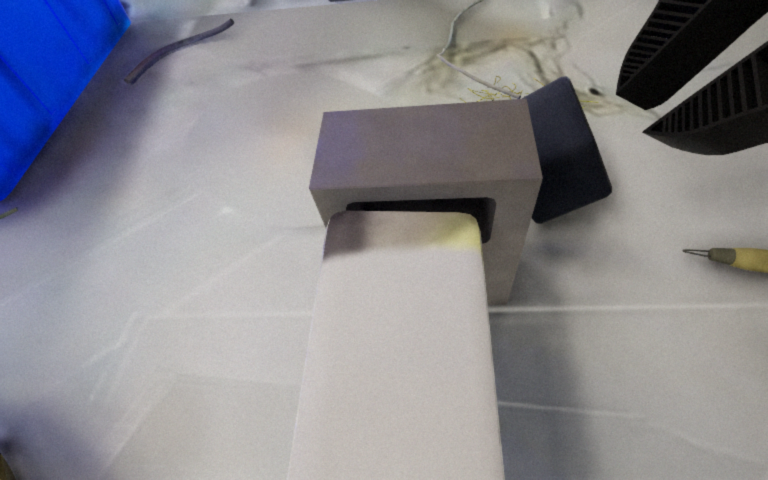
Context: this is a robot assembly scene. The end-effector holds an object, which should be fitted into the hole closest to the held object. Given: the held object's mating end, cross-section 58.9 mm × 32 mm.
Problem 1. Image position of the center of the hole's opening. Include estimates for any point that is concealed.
[420, 224]
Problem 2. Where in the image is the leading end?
[402, 230]
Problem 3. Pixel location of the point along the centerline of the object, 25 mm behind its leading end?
[401, 284]
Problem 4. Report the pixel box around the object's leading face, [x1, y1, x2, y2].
[335, 206, 472, 251]
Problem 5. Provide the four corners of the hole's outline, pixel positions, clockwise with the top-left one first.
[343, 202], [497, 196], [489, 244], [357, 247]
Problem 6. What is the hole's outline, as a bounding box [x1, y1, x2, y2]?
[343, 196, 497, 247]
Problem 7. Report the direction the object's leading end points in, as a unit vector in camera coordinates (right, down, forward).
[0.04, -0.83, 0.55]
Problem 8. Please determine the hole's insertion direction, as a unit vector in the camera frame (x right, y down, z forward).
[0.05, -0.84, 0.54]
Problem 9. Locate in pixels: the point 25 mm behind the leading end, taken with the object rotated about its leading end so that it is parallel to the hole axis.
[401, 284]
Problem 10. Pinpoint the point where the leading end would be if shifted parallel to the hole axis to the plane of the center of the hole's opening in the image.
[403, 219]
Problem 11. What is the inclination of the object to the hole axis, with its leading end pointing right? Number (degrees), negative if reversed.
0
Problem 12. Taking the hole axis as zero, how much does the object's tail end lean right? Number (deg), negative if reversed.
0
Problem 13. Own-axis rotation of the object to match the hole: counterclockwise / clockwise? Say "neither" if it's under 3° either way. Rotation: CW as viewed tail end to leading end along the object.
counterclockwise
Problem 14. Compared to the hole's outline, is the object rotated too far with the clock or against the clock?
with
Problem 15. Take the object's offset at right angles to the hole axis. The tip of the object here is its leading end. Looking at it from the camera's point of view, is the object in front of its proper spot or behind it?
front
